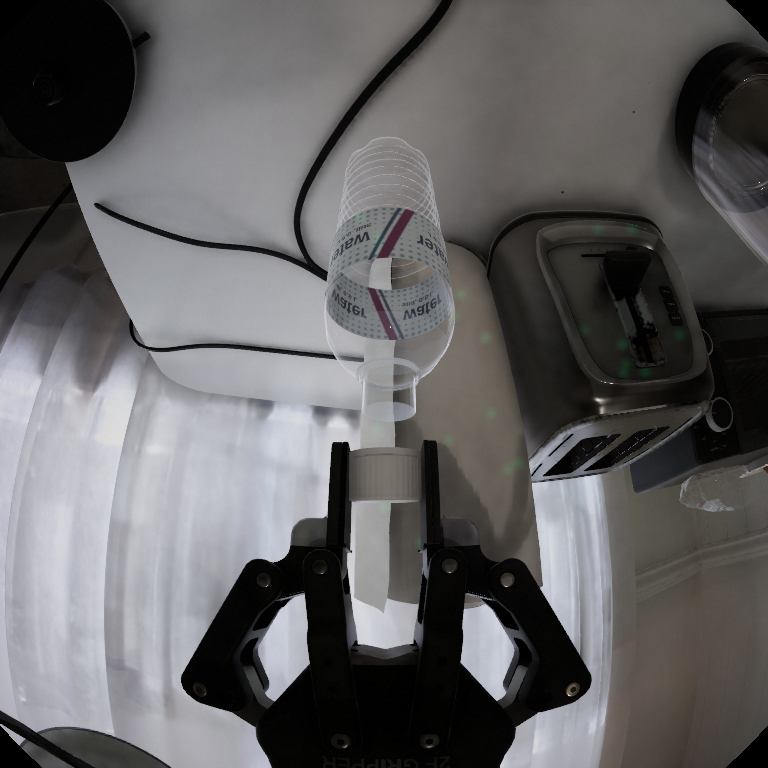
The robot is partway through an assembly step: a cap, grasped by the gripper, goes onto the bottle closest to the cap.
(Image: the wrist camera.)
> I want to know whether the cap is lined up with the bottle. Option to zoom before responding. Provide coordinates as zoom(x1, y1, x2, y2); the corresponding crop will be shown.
zoom(300, 320, 500, 520)
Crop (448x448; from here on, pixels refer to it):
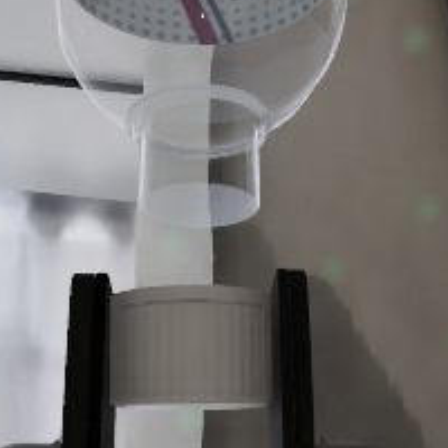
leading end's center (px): [189, 300]
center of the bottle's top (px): [198, 207]
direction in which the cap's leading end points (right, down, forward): [-0.01, -0.93, 0.37]
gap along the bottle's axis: 19 mm
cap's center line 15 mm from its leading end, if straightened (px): [189, 387]
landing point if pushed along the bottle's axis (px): [190, 196]
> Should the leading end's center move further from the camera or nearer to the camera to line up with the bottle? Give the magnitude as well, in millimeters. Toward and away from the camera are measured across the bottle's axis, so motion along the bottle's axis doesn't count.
further, 5 mm
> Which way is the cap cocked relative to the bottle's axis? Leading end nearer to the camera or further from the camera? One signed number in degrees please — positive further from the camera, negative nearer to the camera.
-5
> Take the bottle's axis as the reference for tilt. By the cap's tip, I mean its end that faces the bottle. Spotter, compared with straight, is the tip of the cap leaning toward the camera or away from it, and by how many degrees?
Toward the camera, 5°
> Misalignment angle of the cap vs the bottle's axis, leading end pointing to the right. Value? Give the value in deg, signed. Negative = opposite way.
-1
